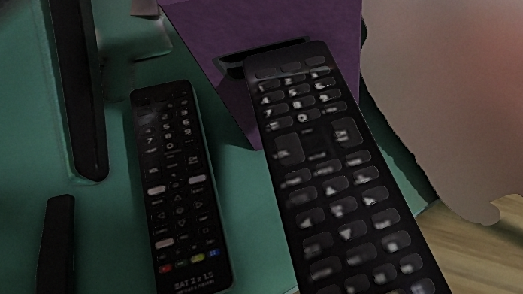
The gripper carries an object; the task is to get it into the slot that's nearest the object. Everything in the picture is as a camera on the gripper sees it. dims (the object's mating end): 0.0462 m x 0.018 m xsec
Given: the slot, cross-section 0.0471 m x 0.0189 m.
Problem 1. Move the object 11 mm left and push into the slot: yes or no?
No. Tilt the object's back end 12 degrees farther from the camera, pivoting on its leading end. Then make that move, and slide it straight in.

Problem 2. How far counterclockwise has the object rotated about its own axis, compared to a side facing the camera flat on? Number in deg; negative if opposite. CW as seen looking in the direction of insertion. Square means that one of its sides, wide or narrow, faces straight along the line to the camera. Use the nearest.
-3
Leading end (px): (286, 59)
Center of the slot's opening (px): (266, 60)
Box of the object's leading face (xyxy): [246, 39, 321, 78]
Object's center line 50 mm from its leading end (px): (309, 120)
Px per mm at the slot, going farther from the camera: 1.4
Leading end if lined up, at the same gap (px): (268, 65)
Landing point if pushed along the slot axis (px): (284, 54)
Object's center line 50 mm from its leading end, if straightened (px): (314, 133)
